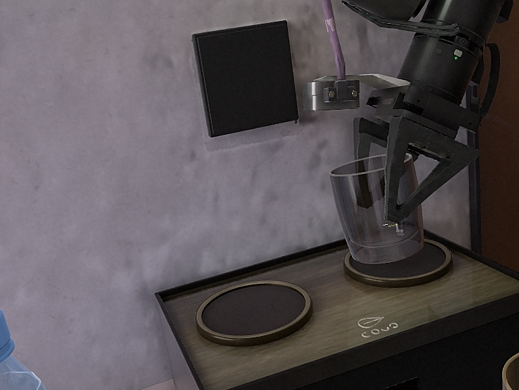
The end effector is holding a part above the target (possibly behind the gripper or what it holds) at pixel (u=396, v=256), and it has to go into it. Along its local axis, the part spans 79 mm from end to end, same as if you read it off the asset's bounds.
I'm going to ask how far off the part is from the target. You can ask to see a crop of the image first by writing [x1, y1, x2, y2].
[240, 100, 470, 330]
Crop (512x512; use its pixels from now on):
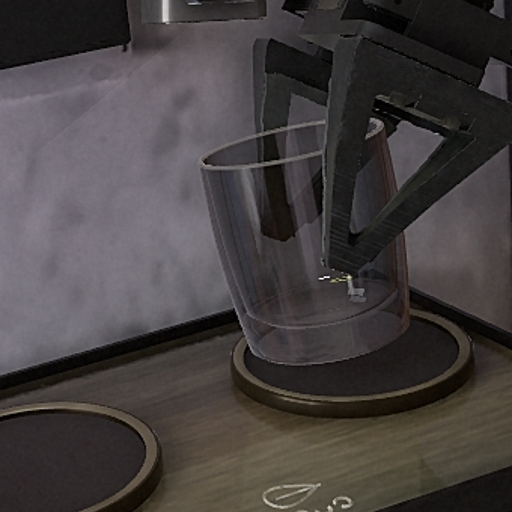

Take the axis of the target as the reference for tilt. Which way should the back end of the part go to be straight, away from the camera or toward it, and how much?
Toward the camera, 5 degrees.

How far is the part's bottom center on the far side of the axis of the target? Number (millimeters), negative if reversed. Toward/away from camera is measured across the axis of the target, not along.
-2.3

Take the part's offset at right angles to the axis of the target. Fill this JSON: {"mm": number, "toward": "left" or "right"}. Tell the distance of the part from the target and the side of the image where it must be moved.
{"mm": 7.0, "toward": "right"}

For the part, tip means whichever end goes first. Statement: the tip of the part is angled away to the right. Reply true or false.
true
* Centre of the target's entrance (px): (348, 348)
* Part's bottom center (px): (329, 336)
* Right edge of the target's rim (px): (460, 342)
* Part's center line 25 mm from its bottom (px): (316, 275)
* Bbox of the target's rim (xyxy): [242, 306, 460, 396]
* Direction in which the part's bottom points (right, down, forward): [0.24, 0.95, 0.18]
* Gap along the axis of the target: 6.3 mm
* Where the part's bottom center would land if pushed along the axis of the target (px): (330, 351)
